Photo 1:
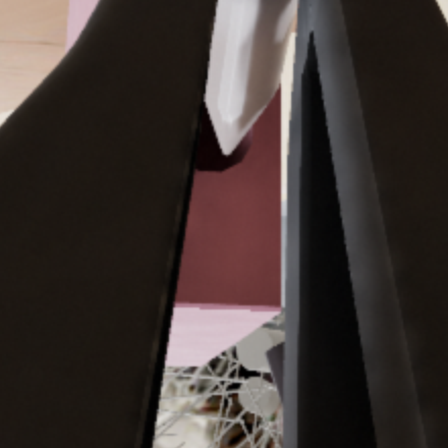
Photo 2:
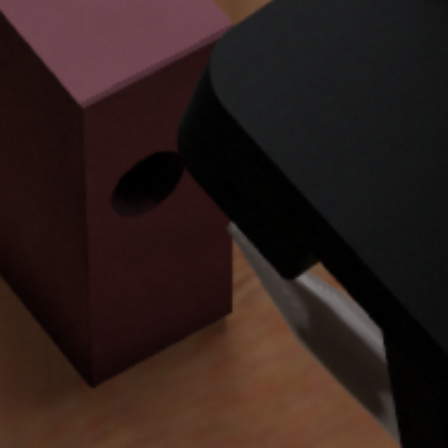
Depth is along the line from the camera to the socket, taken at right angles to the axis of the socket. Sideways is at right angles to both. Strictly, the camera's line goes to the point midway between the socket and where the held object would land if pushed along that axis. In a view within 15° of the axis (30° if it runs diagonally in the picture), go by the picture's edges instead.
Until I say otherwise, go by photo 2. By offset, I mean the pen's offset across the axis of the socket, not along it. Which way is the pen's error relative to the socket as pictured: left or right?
Right
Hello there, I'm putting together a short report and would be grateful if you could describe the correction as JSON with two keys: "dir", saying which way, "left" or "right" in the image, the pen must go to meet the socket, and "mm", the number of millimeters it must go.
{"dir": "left", "mm": 4.3}
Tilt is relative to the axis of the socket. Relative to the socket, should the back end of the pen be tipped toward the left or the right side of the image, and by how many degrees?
Toward the left side, 4 degrees
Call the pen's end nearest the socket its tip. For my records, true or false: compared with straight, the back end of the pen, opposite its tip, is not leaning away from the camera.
False
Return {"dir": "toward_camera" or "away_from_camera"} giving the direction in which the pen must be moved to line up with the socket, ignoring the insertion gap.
{"dir": "away_from_camera"}
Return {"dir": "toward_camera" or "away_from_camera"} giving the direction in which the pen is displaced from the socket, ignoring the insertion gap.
{"dir": "toward_camera"}
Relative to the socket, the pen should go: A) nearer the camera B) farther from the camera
B
